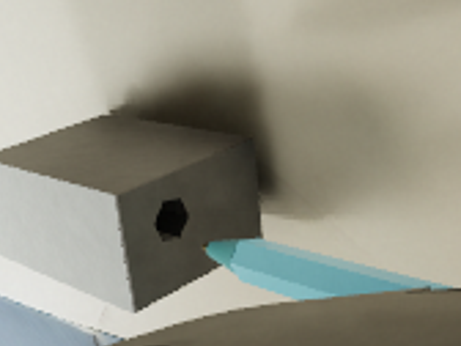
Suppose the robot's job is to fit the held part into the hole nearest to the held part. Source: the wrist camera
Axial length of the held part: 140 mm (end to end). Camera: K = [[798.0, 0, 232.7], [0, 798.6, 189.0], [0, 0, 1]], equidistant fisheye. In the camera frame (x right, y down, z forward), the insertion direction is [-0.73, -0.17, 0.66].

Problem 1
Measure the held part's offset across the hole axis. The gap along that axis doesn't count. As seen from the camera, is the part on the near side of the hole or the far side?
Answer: near

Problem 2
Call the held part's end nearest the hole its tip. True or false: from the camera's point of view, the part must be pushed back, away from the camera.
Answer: True

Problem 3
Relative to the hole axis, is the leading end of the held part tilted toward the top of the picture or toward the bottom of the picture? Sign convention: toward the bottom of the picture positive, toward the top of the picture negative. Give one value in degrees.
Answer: 0

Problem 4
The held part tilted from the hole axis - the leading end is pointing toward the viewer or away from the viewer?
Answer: Away

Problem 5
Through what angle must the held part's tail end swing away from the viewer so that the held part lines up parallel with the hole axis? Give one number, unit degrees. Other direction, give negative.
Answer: 12
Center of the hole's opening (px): (171, 219)
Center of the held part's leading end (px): (202, 245)
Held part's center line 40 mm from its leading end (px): (356, 290)
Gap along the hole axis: 11.4 mm
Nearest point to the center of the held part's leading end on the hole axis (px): (213, 231)
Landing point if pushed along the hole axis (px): (161, 233)
